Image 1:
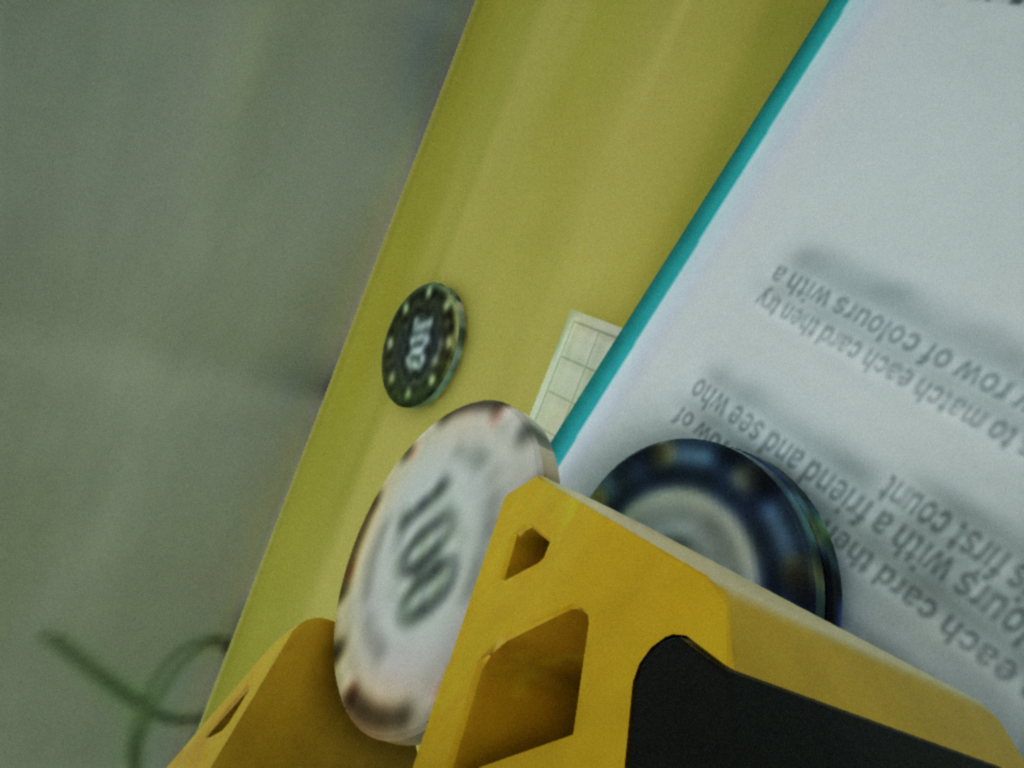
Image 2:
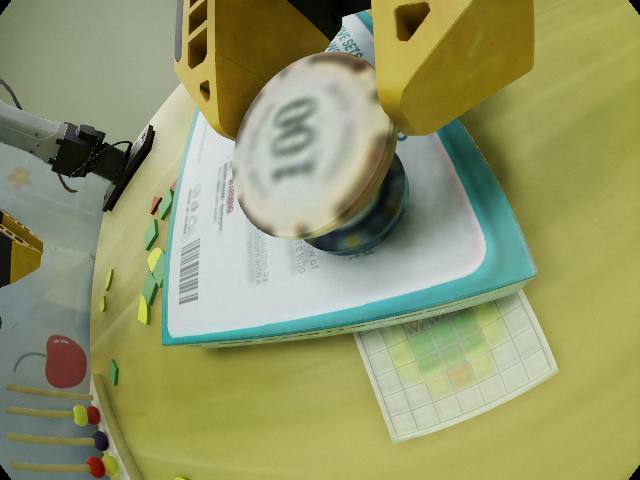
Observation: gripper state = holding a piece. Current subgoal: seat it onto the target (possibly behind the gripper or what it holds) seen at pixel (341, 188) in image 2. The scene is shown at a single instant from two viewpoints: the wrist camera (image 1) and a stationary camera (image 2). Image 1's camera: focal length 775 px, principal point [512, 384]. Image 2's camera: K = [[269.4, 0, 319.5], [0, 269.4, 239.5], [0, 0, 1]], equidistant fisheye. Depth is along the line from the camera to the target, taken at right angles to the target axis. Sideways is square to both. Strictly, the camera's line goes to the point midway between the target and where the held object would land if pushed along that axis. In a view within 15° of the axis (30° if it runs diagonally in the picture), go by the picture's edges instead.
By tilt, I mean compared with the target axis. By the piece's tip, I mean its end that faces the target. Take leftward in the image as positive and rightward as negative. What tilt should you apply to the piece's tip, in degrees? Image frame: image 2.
12°
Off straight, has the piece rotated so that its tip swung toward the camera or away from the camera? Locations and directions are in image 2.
Away from the camera
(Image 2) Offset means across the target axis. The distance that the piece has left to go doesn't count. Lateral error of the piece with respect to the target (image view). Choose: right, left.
Right
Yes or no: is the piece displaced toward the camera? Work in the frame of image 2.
Yes
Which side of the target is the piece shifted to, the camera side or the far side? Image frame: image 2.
The camera side, 9.5 mm.
